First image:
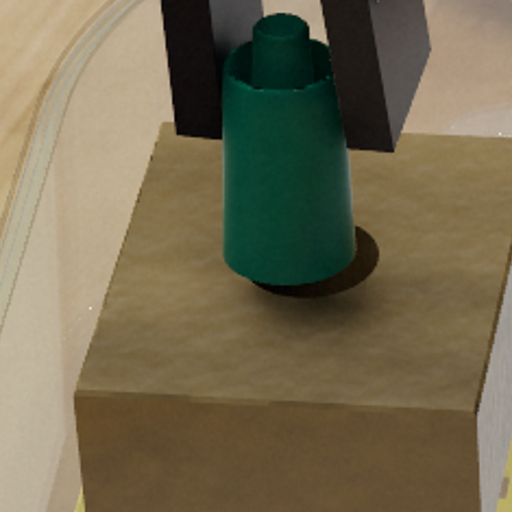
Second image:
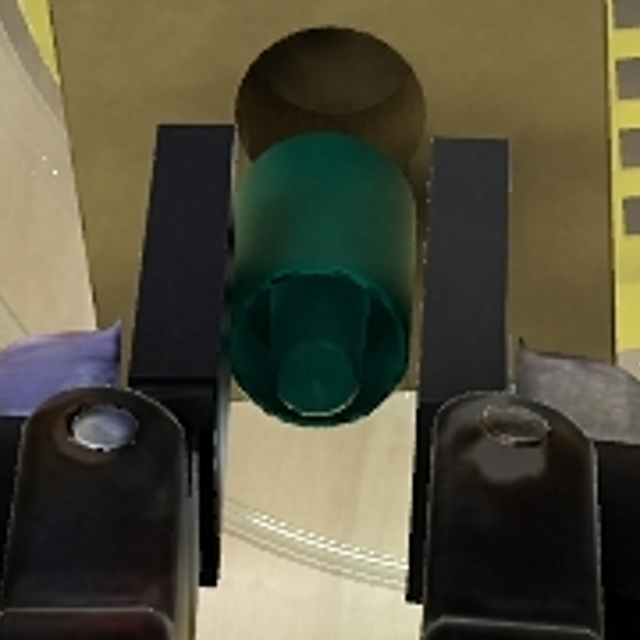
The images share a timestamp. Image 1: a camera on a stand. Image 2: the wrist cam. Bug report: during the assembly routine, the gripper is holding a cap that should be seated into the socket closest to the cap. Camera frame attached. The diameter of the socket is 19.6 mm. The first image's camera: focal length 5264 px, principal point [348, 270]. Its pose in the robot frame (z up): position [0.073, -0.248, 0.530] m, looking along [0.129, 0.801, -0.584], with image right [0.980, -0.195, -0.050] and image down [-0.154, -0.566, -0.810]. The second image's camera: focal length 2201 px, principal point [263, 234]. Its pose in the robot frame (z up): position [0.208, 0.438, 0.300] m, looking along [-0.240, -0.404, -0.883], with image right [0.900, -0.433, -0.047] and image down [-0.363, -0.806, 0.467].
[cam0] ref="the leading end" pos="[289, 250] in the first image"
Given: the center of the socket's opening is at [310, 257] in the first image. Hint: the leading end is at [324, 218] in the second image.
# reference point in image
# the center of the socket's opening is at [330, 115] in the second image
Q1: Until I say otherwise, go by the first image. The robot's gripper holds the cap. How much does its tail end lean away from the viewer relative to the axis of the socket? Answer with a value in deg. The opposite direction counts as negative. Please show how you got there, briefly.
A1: Leading end at [289, 250]
30 mm back along its center line: [282, 63]
If it were straight, that would be at [277, 72]
The difference has a component of 9.3 px away from the viewer
At about 4.04 px/mm, that's 9.3 / 4.04 = 2.3 mm
Its tail end leans asin(2.3 / 30) = 4° that way, so its leading end points toward the viewer
Final answer: 4
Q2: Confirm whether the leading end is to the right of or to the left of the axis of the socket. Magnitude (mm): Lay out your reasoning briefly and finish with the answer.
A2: Leading end at [289, 250], socket at [310, 257]
Gap along the axis ≈ 6.9 mm
Pushed straight in, it lands at [292, 290]
Its miss has a component of 20.0 px to the left
Scale that way ≈ 7.07 px/mm
Offset = 20.0 / 7.07 = 2.8 mm
Final answer: left, 2.8 mm
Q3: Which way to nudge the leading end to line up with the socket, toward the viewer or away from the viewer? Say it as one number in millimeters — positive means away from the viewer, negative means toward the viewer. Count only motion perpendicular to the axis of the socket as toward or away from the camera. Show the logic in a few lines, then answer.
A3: The first image: leading end at [289, 250], socket at [310, 257]
The second image: leading end at [324, 218], socket at [330, 115]
Let g be the gap along the axis, d the offset away from the first image's camera, and s the offset to the right in the first image
s ≈ -2.8 mm
In the first image it looks 1.1 mm out along the axis: 0.81 g + 0.58 d = 1.1
In the second image it looks 10.5 mm out along the axis: 0.42 g - 0.86 d - 0.29 s = 10.5
Solving: g = 7.0 mm, d = -7.9 mm
Final answer: 7.9
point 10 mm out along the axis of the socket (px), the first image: [306, 199]
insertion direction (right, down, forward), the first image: [0.05, 0.81, 0.58]
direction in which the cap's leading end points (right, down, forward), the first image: [0.03, 0.85, 0.52]
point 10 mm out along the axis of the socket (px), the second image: [328, 157]
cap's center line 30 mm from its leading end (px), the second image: [317, 348]
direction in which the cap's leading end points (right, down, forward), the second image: [0.04, -0.39, 0.92]
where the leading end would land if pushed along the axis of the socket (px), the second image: [325, 187]
